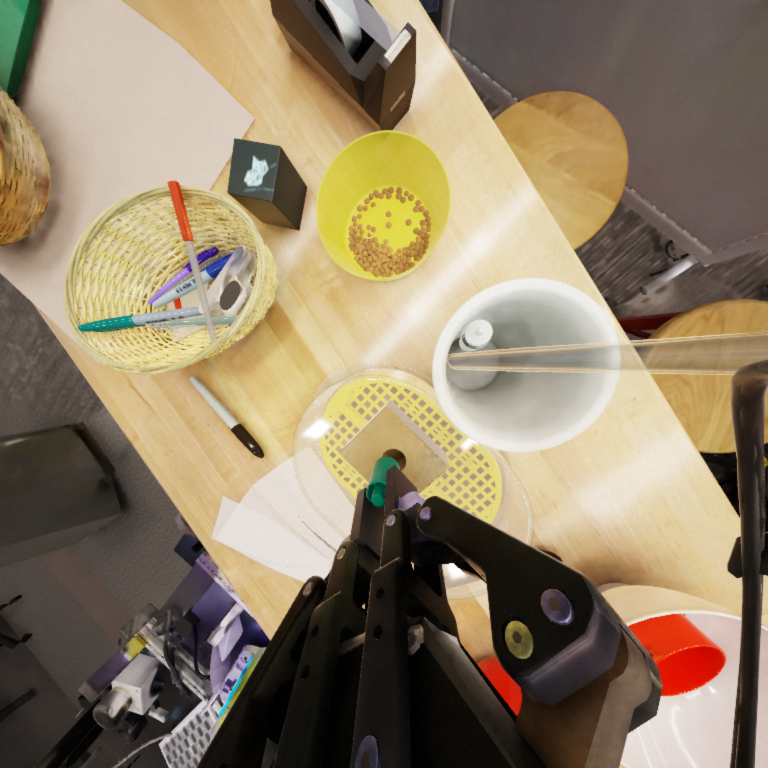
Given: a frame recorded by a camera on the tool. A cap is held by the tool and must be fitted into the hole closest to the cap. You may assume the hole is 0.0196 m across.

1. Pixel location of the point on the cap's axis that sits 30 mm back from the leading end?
(379, 494)

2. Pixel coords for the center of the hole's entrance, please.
(393, 460)

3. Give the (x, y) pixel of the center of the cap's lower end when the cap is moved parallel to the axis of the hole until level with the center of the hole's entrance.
(389, 459)

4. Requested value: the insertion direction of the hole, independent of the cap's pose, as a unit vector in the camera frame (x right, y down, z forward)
[0.14, -0.12, 0.98]

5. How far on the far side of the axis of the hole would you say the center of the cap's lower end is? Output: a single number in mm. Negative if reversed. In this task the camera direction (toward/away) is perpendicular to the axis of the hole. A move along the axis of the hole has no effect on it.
-0.4

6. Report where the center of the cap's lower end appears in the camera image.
(386, 468)

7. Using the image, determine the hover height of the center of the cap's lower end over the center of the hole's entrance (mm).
15.6 mm

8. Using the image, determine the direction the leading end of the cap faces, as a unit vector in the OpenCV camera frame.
[0.15, -0.13, 0.98]

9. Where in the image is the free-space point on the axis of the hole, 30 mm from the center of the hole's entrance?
(388, 481)
